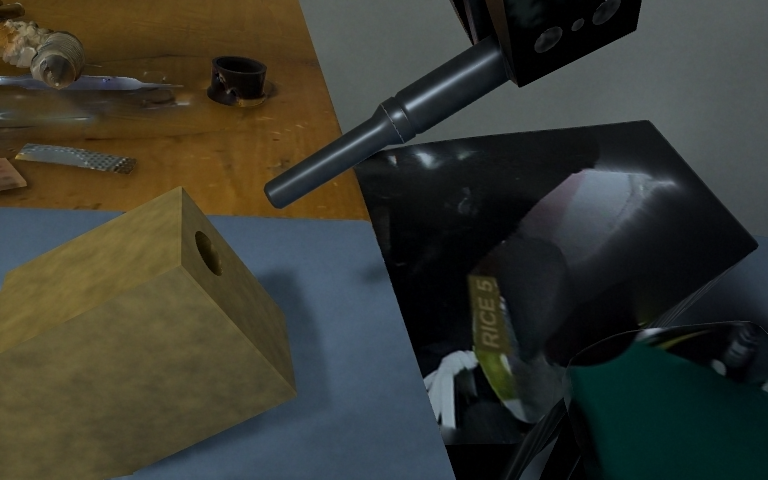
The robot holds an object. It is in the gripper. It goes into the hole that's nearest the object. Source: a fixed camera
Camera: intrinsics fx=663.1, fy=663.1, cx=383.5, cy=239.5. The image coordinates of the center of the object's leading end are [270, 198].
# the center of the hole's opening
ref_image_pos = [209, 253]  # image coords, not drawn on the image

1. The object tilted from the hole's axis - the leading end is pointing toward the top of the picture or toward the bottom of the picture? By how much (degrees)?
5.2 degrees down
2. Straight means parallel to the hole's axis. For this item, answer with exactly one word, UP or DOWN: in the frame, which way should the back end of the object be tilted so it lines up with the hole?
DOWN
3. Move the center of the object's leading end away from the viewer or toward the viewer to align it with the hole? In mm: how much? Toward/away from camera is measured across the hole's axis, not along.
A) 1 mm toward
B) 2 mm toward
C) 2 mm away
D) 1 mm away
B
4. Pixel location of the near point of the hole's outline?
[201, 257]
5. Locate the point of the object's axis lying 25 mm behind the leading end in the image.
[367, 138]
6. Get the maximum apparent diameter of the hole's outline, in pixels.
50
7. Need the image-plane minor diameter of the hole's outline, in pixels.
16
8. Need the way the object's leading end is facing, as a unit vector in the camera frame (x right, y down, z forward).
[-0.86, 0.51, 0.08]
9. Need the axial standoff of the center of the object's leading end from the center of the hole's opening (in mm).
17
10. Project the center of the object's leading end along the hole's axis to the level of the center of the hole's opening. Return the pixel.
[201, 232]
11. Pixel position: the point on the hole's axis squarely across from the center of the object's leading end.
[278, 219]
